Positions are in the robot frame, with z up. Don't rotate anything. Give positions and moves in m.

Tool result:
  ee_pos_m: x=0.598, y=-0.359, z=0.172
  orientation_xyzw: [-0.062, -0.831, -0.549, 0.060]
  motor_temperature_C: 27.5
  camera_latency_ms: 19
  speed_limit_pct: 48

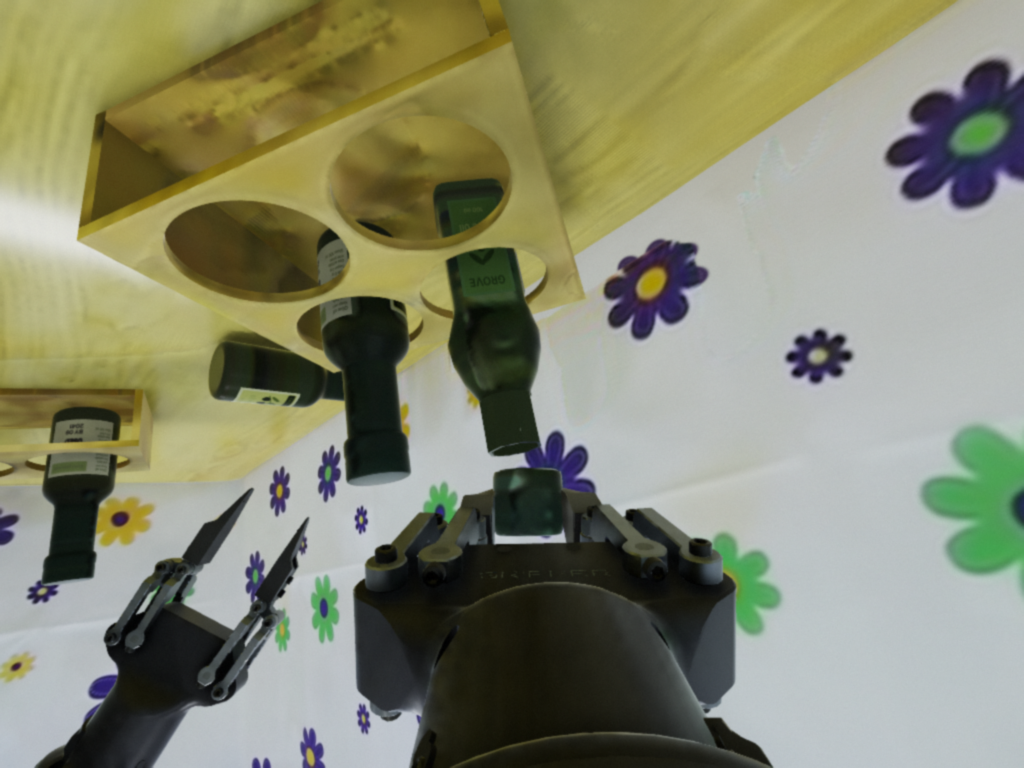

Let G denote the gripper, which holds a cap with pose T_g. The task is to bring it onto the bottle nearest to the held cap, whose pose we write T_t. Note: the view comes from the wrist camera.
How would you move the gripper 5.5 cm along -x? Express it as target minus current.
x=-0.055, y=0.000, z=0.000
